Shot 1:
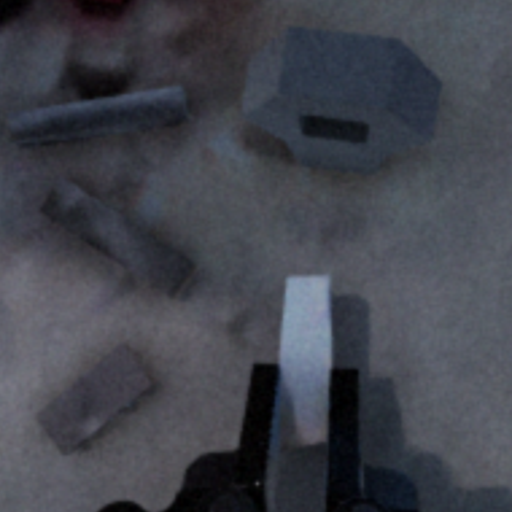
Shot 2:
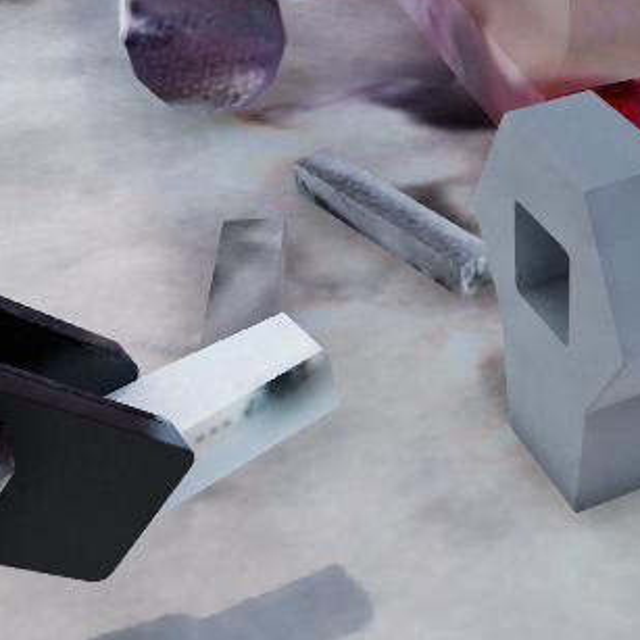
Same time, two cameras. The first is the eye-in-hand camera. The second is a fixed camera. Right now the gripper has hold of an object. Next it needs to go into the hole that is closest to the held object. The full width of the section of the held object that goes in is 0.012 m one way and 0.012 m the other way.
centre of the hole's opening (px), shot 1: (333, 129)
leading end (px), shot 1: (309, 273)
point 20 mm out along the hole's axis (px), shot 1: (319, 209)
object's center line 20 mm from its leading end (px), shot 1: (306, 352)
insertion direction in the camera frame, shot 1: [0.17, -0.98, -0.02]
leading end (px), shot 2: (315, 357)
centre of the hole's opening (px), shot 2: (541, 273)
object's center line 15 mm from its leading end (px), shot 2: (220, 408)
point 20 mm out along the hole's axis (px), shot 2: (418, 312)
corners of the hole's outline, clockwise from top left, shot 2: (513, 196), (570, 254), (568, 349), (515, 289)
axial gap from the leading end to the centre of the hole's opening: 35.9 mm
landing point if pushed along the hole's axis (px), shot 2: (541, 284)
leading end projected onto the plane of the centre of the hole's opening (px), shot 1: (334, 132)

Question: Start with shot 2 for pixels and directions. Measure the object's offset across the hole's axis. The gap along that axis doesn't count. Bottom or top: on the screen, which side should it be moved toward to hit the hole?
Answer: top

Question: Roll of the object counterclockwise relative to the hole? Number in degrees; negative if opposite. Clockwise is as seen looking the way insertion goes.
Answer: -3

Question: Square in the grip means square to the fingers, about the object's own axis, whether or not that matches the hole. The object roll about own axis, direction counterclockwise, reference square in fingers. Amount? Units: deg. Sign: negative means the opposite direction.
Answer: -1

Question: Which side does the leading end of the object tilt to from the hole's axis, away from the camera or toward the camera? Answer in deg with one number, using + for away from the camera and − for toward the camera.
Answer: +2

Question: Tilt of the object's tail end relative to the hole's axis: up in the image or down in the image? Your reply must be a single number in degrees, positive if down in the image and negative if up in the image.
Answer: +10

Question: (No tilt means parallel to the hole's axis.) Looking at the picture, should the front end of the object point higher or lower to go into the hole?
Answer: lower

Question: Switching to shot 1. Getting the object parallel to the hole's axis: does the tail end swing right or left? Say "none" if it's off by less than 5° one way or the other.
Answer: left

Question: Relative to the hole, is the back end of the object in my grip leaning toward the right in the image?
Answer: Yes
